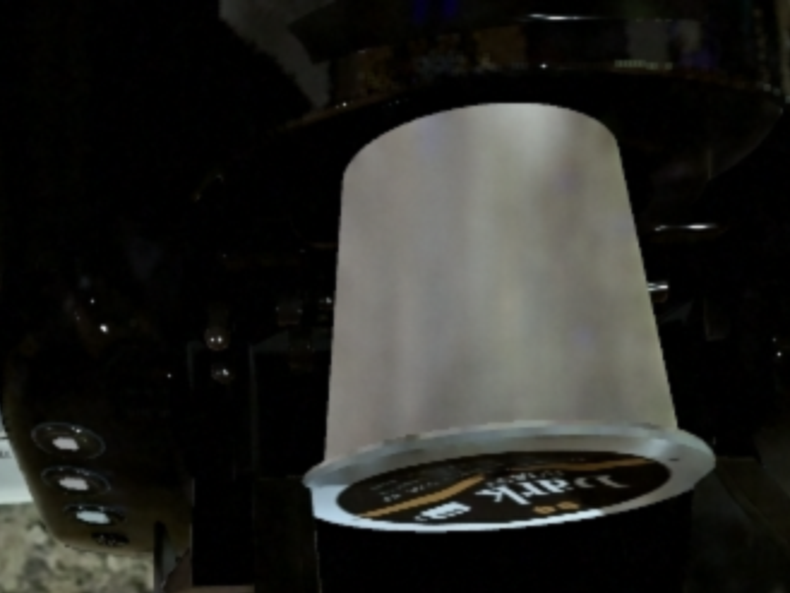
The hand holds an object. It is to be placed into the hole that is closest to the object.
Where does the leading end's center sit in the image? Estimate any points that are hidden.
(478,173)

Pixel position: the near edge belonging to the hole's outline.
(492,157)

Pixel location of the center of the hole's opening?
(495,214)

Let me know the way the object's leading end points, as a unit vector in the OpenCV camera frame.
[-0.04, -0.99, 0.16]

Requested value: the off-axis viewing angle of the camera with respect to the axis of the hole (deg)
71.1°

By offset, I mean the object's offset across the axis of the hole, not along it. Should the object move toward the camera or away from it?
away

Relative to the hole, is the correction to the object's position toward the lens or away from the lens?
Away from the lens

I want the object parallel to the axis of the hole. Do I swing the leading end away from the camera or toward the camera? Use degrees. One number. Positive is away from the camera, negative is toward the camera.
-4.9

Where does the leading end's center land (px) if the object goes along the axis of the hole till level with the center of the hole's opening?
(476,142)

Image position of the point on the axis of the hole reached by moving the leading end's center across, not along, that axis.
(496,241)

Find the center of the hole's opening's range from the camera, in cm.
21.0 cm

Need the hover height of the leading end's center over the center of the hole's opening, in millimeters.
4.3 mm
